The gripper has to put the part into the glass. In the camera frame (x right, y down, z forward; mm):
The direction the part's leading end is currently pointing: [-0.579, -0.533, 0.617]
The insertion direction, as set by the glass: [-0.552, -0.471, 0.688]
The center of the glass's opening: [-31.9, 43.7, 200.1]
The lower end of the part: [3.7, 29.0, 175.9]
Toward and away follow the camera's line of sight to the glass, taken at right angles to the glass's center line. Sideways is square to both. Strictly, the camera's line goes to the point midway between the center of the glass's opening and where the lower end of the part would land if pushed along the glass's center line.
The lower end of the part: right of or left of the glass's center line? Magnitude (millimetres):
right, 32 mm
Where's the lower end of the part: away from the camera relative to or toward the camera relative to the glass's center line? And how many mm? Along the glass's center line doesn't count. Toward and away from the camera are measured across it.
toward, 14 mm
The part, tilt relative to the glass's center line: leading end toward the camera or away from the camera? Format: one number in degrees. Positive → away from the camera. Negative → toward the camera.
-6
